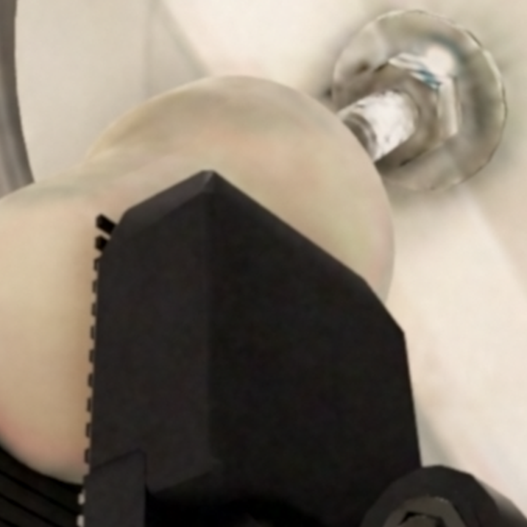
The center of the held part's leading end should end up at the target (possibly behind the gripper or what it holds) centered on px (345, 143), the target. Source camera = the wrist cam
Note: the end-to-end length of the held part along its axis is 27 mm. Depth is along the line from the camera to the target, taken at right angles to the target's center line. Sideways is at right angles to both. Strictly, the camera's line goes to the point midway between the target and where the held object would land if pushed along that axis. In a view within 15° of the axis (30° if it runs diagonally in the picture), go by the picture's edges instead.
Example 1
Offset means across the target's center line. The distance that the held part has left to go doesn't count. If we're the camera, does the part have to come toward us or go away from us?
toward us
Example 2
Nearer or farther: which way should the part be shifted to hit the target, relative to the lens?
Nearer
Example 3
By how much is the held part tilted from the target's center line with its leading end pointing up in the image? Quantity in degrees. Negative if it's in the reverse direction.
-1
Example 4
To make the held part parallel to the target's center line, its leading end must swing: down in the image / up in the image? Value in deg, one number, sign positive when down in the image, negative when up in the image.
-1
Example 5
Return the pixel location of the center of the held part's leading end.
(251, 226)
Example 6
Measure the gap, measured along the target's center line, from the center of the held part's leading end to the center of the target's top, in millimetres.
14 mm
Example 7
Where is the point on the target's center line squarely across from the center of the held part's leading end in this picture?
(269, 188)
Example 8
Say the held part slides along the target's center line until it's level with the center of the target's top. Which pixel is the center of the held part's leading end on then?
(329, 177)
